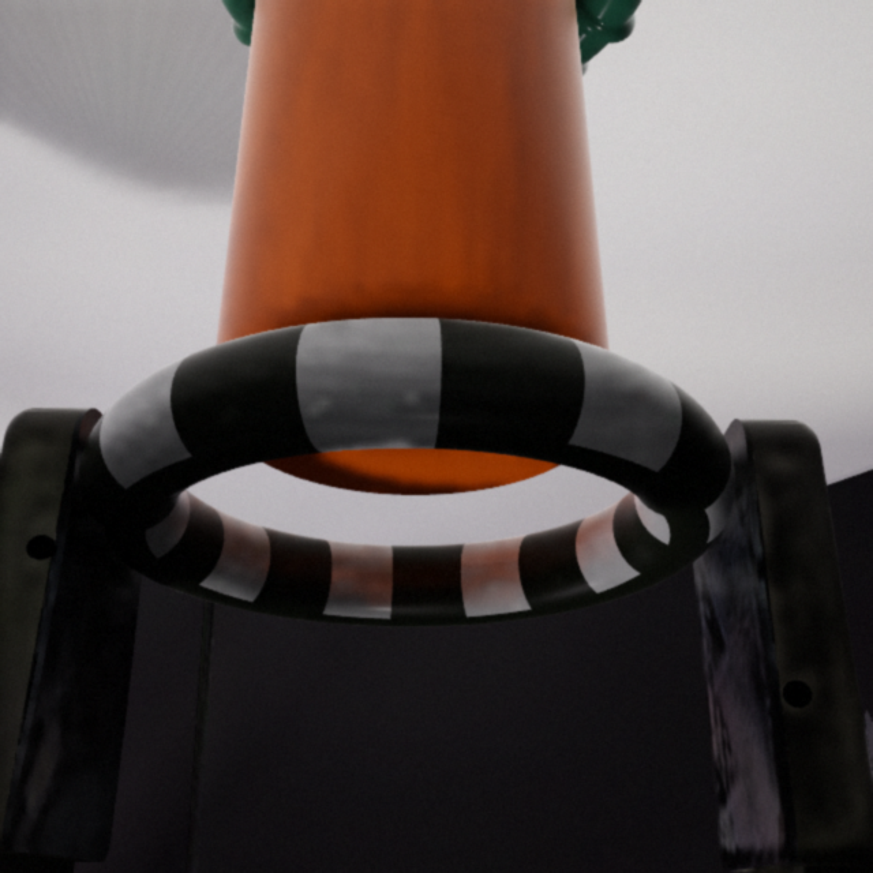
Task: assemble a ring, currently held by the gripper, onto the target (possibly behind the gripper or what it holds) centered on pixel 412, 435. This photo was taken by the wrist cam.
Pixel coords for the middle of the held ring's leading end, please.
[409, 462]

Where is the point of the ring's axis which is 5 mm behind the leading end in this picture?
[409, 510]

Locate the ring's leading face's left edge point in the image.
[111, 460]

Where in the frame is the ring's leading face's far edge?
[408, 554]

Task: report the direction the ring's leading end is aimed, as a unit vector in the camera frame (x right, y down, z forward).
[-0.01, -0.91, 0.42]

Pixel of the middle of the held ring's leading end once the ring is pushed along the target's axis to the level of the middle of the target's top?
[409, 426]

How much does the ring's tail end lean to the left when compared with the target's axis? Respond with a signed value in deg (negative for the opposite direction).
-0.2

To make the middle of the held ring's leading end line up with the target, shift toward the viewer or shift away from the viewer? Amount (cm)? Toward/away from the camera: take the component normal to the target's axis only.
away, 0.21 cm

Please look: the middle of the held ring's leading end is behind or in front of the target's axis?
in front
